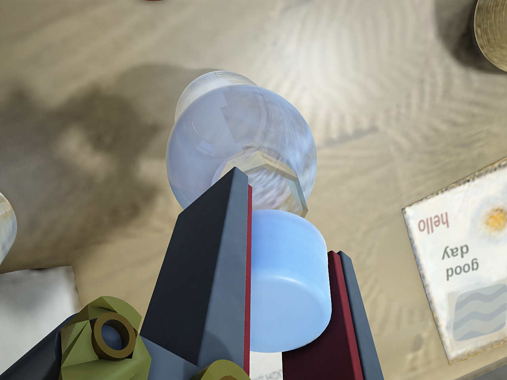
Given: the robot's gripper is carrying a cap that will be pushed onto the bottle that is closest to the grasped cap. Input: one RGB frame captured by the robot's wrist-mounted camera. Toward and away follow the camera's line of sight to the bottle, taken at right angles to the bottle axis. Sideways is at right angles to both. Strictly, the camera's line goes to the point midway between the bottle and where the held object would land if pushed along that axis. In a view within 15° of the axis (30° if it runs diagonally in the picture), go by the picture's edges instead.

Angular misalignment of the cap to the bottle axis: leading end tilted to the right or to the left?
right
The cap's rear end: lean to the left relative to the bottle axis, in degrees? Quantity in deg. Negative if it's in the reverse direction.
16
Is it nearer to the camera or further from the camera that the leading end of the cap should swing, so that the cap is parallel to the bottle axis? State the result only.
further
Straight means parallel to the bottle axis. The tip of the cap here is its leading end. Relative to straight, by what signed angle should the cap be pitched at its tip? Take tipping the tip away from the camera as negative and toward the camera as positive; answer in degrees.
-18°
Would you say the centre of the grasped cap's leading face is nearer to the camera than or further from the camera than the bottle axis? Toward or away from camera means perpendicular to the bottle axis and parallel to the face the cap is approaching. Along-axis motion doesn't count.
further
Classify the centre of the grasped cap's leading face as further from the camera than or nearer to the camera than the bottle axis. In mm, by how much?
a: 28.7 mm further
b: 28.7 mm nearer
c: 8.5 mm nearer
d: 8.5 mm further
d
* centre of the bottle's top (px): [262, 208]
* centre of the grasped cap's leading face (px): [267, 251]
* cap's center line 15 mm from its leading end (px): [266, 294]
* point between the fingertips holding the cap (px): [267, 245]
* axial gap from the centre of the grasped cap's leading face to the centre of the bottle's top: 9.3 mm
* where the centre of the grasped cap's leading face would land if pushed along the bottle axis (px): [263, 238]
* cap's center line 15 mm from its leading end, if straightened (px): [276, 275]
